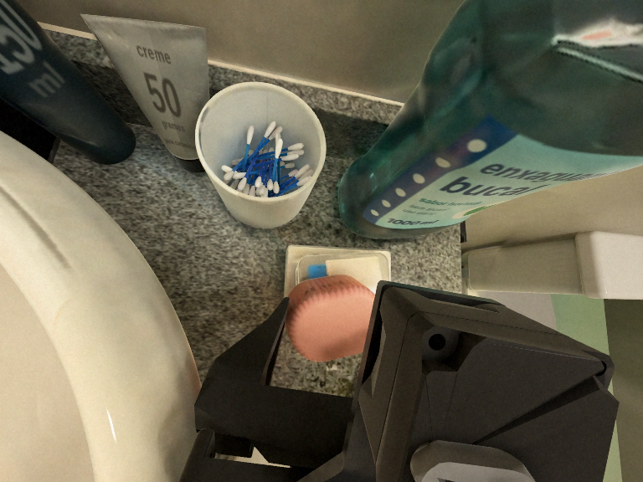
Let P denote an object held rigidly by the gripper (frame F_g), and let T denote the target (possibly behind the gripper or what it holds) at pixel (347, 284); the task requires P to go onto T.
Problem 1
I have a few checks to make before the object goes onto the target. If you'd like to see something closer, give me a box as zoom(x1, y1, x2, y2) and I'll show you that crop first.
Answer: zoom(190, 210, 450, 470)
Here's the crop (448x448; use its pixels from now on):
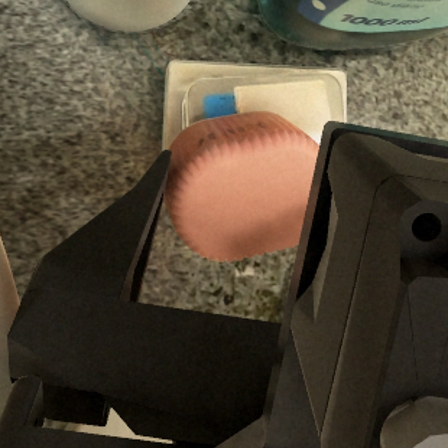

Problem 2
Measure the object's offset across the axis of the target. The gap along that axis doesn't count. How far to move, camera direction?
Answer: 15.1 mm away from the camera.

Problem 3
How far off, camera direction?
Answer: 15.1 mm too close to the camera.

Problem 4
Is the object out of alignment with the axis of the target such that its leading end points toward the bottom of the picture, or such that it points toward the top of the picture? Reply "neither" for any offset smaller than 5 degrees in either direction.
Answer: up

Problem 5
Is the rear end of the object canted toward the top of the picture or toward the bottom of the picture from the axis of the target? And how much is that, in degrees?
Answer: down, 9 degrees

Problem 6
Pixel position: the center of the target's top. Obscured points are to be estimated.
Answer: [271, 128]

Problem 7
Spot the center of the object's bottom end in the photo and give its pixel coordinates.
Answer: [234, 167]

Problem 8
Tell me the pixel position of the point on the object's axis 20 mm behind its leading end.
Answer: [246, 180]

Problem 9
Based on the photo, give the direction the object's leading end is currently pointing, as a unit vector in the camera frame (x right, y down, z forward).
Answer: [-0.22, 0.00, 0.98]

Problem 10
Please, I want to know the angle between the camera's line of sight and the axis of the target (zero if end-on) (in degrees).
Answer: 17 degrees

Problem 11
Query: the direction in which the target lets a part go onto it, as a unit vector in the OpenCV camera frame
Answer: [-0.20, 0.16, 0.97]

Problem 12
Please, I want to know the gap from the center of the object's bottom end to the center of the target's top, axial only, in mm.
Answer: 4.0 mm

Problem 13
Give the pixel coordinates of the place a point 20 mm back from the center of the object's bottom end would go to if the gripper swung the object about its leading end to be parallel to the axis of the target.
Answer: [245, 172]

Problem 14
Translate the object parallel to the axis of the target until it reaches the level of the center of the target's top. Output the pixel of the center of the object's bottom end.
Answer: [233, 167]

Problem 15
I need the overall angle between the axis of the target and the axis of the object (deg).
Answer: 9 degrees
